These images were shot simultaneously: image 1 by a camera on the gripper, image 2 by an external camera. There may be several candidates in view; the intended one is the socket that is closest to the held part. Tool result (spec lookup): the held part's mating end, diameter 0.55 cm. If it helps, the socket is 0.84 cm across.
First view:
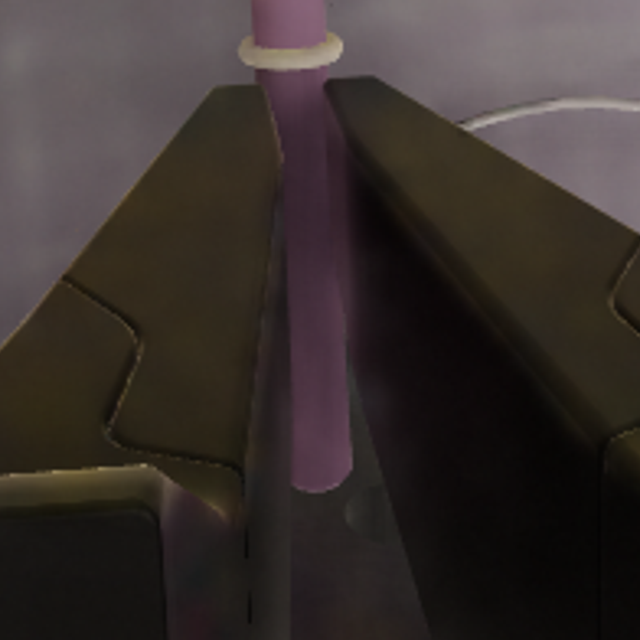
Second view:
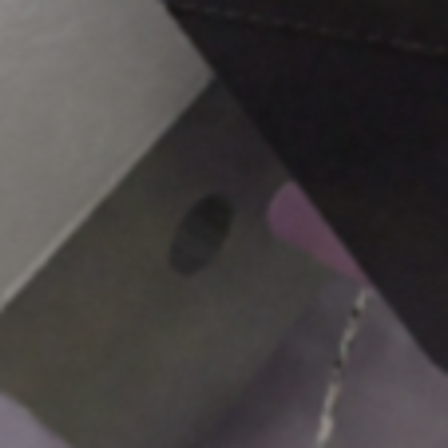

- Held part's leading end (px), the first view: (315, 476)
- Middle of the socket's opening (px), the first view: (400, 513)
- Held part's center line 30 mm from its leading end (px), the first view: (291, 75)
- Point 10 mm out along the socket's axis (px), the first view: (392, 379)
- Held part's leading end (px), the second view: (282, 204)
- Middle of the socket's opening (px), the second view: (202, 235)
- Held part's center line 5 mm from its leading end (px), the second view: (326, 228)
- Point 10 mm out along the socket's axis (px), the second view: (288, 287)
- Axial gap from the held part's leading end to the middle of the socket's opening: 4 mm
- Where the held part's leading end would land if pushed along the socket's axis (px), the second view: (248, 186)
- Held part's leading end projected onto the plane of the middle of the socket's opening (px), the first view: (318, 532)

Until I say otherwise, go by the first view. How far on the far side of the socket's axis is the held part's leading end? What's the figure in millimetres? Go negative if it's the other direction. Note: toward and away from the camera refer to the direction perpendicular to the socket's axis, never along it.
-2

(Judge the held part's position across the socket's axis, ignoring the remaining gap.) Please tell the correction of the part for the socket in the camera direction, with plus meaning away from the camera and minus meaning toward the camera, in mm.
+2 mm

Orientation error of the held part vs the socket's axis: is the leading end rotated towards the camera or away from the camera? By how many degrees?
Away, 1 deg

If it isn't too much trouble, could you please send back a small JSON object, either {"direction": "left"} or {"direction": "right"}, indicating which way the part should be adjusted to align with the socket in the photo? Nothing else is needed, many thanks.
{"direction": "right"}

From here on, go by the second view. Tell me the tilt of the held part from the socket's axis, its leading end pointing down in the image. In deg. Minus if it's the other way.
1
